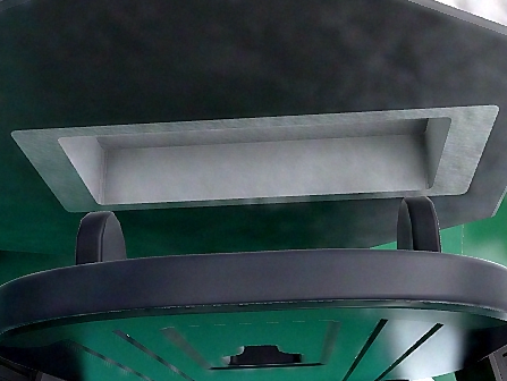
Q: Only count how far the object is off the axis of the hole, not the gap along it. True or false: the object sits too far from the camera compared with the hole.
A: True

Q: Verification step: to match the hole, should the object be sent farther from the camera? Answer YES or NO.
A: NO

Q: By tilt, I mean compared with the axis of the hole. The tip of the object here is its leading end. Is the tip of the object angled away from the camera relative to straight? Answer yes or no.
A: no

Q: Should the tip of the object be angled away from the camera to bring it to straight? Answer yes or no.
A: yes

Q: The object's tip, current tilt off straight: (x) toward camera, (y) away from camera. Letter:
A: x
